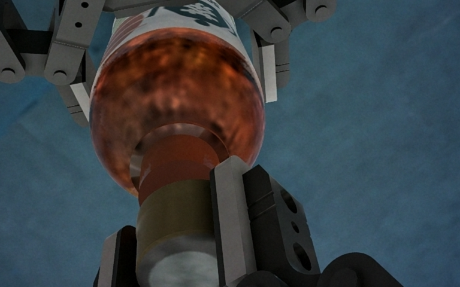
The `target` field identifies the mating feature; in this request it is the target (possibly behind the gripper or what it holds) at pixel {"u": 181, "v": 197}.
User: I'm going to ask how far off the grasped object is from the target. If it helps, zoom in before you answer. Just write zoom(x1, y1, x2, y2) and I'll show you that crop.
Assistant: zoom(100, 97, 290, 287)
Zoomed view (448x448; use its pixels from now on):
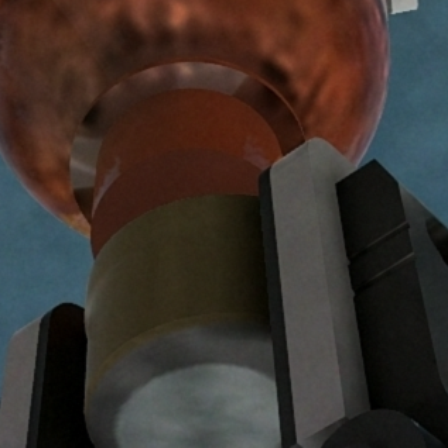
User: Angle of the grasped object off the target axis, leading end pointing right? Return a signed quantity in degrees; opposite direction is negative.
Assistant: 2
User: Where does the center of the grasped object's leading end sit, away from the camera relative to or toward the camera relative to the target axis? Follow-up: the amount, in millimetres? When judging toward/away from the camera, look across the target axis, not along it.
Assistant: Toward, 2 mm
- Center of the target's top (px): [193, 237]
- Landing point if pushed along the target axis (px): [219, 224]
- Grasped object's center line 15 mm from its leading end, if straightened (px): [231, 377]
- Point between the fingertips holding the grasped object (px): [218, 319]
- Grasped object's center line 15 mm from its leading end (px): [228, 399]
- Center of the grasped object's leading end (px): [225, 293]
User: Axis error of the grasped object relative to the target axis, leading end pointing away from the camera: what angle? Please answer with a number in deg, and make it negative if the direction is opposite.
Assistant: -12
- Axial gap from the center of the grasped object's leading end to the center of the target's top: 15 mm
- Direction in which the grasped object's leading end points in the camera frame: [-0.07, -0.62, 0.78]
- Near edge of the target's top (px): [186, 147]
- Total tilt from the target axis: 12 deg
